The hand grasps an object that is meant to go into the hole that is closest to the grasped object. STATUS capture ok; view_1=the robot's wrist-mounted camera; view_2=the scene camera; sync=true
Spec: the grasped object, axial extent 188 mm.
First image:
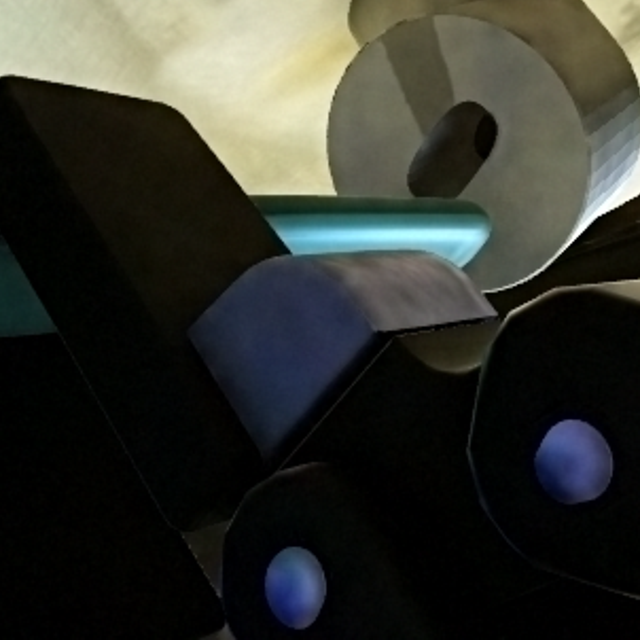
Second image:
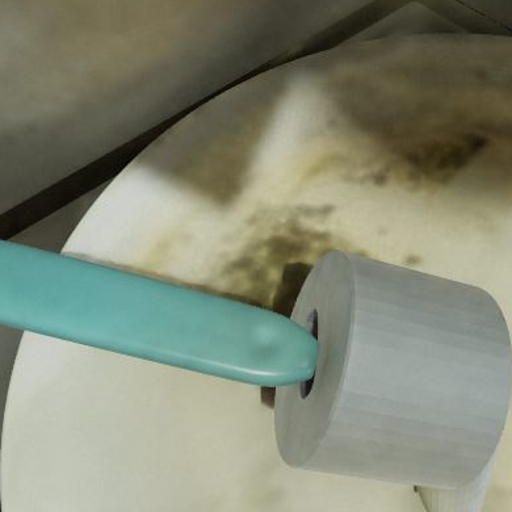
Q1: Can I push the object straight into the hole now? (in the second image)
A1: Not yet. Tilt the object's back end 3° down in the image and 15° toward the camera, pivoting on its leading end. Shift the object 14 mm away from the camera. Then guide it straight in.

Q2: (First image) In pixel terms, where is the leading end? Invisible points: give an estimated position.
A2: [473, 240]

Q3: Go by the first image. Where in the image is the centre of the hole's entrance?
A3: [451, 155]

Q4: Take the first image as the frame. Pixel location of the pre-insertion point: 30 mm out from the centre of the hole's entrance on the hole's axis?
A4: [366, 203]

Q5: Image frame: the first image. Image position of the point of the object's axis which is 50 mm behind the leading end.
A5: [296, 251]

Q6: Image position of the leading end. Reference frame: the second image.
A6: [316, 360]

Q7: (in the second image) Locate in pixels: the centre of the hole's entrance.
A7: [309, 352]

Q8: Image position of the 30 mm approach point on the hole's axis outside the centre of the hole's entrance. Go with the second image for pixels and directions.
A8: [169, 323]

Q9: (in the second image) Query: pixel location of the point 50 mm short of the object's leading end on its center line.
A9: [63, 296]

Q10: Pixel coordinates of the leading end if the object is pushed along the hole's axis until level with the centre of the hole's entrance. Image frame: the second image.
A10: [327, 363]

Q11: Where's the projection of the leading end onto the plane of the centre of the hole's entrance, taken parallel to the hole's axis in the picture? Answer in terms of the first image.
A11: [478, 236]
